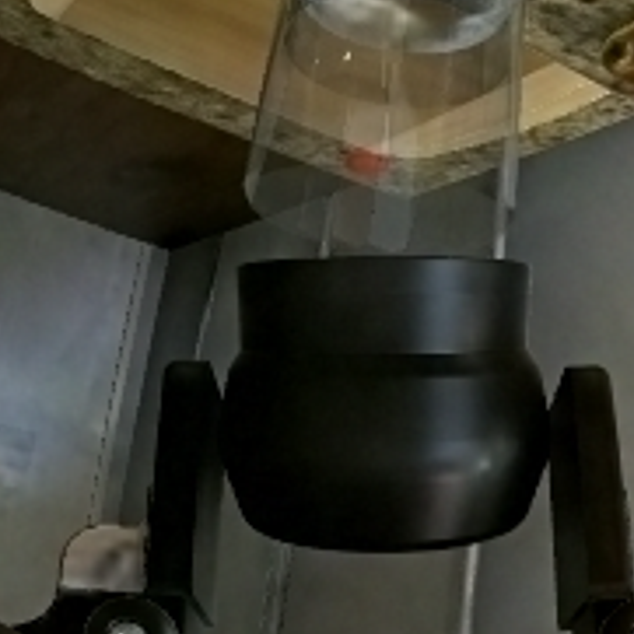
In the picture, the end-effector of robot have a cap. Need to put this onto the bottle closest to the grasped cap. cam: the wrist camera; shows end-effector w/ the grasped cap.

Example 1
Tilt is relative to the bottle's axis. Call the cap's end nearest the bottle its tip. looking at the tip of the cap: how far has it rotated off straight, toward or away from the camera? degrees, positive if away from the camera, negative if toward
-11°
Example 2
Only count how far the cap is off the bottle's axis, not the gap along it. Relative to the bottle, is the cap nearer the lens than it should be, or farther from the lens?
Farther
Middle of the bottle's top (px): [376, 216]
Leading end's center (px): [383, 269]
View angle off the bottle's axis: 71°
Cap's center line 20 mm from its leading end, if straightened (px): [369, 389]
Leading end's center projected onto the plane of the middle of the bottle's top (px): [389, 225]
